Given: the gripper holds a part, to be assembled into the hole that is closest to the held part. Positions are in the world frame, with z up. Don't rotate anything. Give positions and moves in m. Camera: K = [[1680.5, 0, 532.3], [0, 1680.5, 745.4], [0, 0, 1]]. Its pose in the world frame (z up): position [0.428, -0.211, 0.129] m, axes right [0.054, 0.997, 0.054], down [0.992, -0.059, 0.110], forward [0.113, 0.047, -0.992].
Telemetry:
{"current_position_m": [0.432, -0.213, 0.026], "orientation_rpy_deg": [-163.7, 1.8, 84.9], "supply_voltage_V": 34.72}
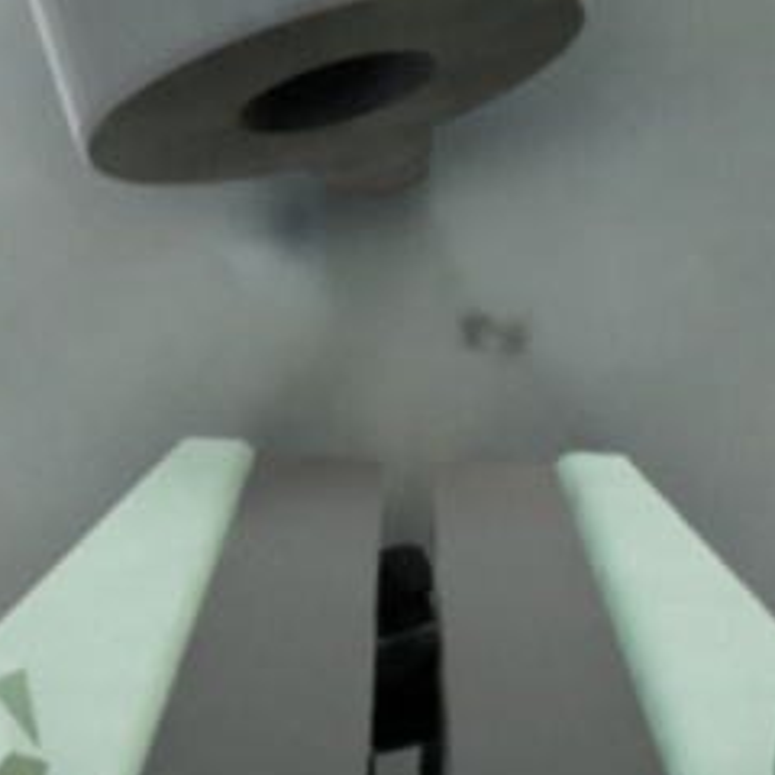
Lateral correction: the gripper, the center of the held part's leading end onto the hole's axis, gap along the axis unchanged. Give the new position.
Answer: [0.431, -0.208, 0.028]
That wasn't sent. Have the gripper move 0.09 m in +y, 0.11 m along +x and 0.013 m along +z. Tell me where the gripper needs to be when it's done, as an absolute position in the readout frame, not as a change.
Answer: [0.542, -0.123, 0.039]
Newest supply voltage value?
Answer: 34.72 V
